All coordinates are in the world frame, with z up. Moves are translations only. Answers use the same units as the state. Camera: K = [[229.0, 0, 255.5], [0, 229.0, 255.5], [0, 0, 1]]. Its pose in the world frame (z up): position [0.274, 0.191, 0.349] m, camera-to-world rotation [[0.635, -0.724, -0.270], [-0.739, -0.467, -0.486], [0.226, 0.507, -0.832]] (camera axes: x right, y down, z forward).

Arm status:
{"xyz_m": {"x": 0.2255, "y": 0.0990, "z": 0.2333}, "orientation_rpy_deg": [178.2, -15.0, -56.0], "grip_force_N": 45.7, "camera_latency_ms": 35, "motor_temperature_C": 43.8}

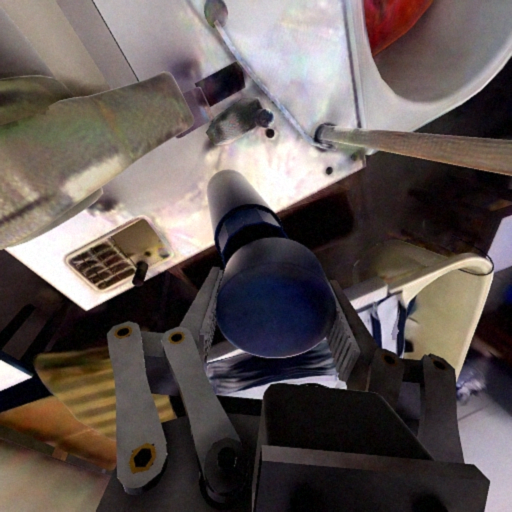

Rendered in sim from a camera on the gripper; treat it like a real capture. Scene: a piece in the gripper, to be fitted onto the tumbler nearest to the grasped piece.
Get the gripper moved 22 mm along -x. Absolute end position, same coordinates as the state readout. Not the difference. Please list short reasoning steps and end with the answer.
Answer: Now at {"x": 0.2255, "y": 0.0990, "z": 0.2333}
Move by {"x": -0.0220, "y": 0.0000, "z": 0.0000}
x: 0.2255 - 0.0220 = 0.2035
y: 0.0990 + 0.0000 = 0.0990
z: 0.2333 + 0.0000 = 0.2333
Answer: {"x": 0.2035, "y": 0.0990, "z": 0.2333}
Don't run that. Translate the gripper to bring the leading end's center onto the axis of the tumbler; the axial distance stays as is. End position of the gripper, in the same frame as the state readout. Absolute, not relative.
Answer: {"x": 0.2226, "y": 0.0970, "z": 0.2333}
